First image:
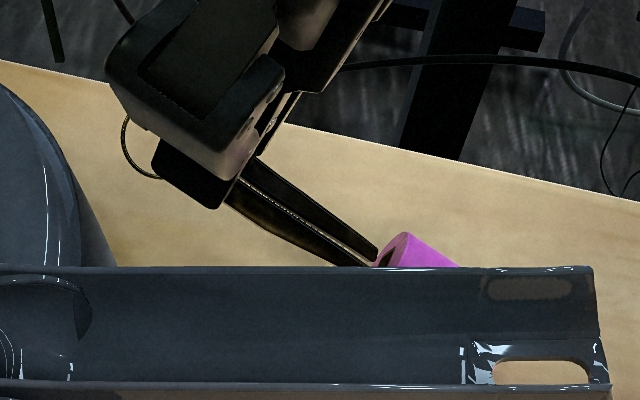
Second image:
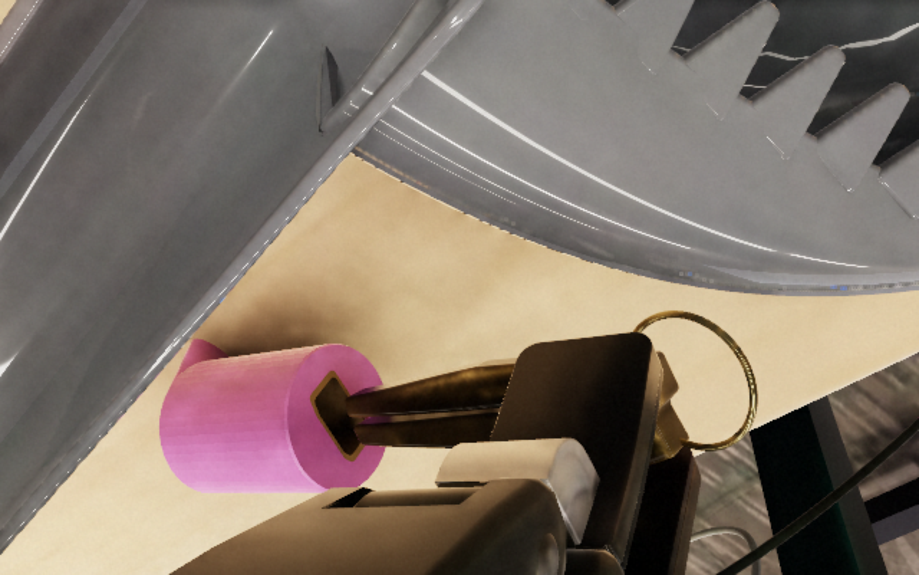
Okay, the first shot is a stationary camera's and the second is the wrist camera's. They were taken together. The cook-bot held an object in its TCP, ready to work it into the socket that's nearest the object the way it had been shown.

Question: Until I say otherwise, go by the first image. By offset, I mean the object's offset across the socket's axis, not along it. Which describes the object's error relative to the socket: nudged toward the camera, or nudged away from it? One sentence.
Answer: It's nudged away from the camera.
